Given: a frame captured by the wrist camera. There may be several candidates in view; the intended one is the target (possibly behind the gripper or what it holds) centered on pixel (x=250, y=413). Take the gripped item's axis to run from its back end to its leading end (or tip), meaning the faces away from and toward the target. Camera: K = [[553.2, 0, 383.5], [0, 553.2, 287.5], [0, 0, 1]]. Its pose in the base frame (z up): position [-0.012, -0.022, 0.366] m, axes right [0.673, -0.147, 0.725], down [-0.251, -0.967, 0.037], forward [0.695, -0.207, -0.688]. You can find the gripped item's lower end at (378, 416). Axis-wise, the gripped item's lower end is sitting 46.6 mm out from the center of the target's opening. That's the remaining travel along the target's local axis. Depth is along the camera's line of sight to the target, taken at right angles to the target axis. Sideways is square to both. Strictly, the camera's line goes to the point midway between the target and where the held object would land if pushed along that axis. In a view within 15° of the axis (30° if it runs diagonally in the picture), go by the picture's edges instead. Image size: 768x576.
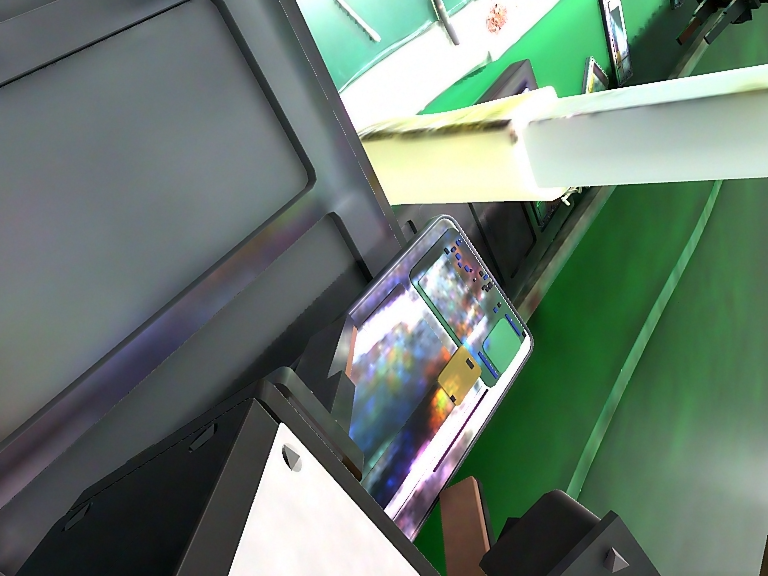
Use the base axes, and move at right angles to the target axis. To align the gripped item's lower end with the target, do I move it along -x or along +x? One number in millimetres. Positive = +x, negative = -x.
-26.1

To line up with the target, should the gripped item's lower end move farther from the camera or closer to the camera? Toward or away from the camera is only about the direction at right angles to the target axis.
Closer

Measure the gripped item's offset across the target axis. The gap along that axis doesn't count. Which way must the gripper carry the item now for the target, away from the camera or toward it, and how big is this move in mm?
Toward the camera, 22.9 mm.

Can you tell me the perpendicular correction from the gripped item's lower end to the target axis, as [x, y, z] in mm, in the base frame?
[-26.1, 3.2, 0.0]

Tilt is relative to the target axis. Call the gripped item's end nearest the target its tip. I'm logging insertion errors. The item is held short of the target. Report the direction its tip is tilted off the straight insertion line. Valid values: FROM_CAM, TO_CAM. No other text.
FROM_CAM

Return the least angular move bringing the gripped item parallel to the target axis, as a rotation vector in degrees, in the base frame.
[13, 7, 0]

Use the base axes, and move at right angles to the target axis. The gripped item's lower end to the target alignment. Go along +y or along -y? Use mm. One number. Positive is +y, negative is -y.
3.2

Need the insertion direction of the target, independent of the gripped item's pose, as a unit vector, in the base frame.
[0.00, 0.00, -1.00]

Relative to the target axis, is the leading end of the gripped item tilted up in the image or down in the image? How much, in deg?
Down, 6°
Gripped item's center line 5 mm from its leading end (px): (385, 417)
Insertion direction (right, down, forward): [-0.72, -0.04, 0.69]
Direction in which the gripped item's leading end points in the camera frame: [-0.58, 0.14, 0.80]
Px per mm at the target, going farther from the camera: 2.0
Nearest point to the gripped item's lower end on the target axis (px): (325, 439)
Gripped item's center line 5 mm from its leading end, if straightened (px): (387, 419)
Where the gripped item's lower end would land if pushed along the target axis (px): (301, 395)
